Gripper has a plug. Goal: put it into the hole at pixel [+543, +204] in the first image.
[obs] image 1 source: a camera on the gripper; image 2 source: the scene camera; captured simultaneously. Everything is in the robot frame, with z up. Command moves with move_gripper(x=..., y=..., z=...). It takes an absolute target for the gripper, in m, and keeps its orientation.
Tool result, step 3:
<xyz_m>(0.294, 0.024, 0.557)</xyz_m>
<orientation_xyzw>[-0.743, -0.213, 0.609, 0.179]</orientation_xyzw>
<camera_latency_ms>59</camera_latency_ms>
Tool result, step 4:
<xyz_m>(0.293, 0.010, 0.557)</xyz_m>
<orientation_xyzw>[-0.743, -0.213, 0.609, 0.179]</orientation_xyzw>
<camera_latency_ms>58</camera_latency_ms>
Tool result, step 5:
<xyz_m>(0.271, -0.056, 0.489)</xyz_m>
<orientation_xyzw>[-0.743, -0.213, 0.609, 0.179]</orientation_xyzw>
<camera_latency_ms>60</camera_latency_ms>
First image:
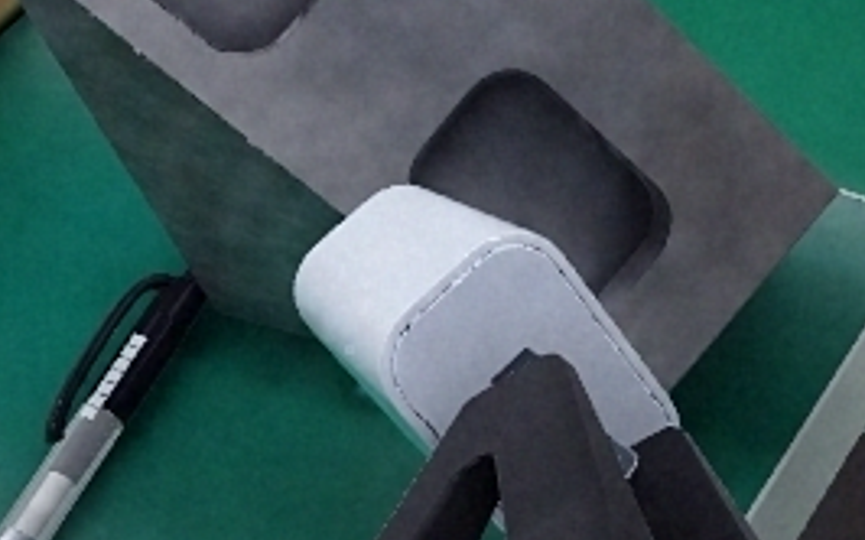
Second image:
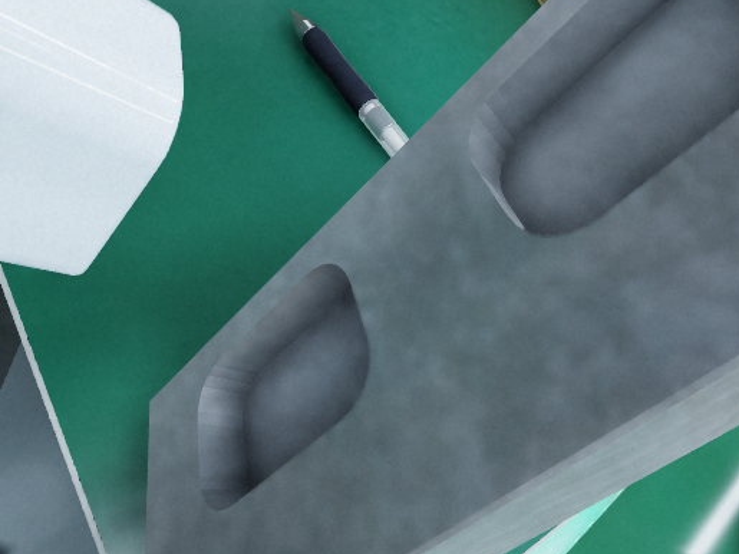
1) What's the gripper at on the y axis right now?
-0.056 m
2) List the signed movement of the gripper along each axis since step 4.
(-0.022, -0.066, -0.068)
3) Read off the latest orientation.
[-0.743, -0.213, 0.609, 0.179]
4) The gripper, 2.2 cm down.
move_gripper(x=0.271, y=-0.056, z=0.467)
